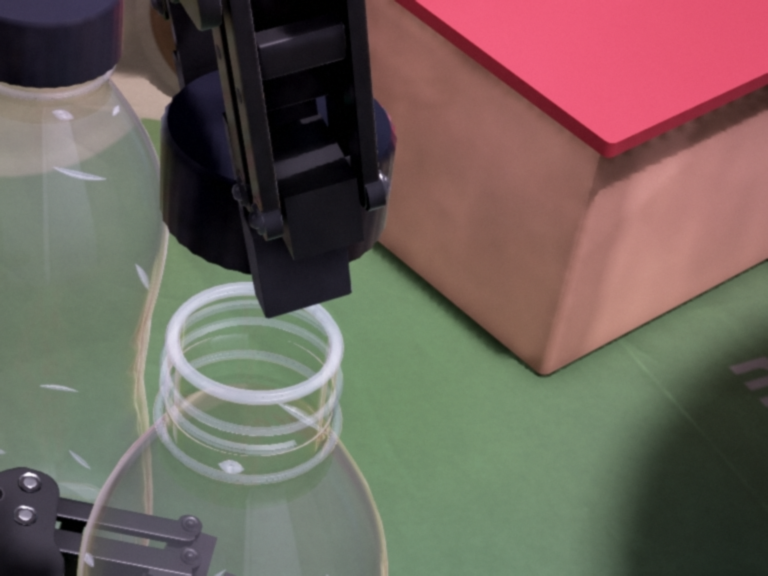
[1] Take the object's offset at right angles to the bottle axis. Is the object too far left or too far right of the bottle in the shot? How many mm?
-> Right, 1 mm
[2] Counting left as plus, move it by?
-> 1 mm
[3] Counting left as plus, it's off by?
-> -1 mm
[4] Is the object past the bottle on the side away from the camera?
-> Yes
